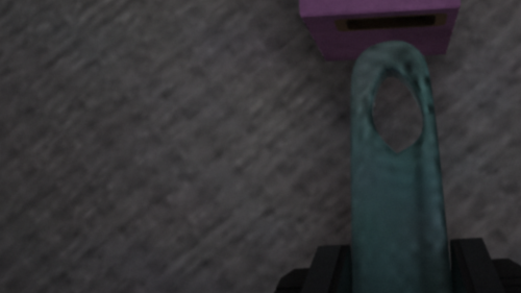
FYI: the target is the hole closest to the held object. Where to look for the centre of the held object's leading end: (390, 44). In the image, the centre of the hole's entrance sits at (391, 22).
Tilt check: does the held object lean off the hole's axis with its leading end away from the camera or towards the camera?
Away
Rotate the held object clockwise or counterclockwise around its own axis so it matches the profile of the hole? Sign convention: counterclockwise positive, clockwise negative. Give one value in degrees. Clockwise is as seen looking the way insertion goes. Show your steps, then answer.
Across its leading end, its midline runs from (368, 46) to (412, 43)
Matched to the hole, that would run from (368, 46) to (412, 43)
So it's rolled about 0°
Answer: 0
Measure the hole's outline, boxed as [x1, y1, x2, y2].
[345, 14, 436, 30]
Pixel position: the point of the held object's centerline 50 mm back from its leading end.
(402, 259)
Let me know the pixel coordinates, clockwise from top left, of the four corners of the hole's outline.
(345, 20), (436, 14), (434, 24), (348, 30)
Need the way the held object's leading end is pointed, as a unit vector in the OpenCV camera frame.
[-0.05, -0.96, 0.26]
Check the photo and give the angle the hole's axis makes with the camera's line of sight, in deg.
76 degrees
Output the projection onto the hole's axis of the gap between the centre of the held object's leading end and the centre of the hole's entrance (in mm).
5.5 mm
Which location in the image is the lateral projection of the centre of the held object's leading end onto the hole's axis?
(392, 44)
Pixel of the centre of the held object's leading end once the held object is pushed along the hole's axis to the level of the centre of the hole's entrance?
(388, 22)
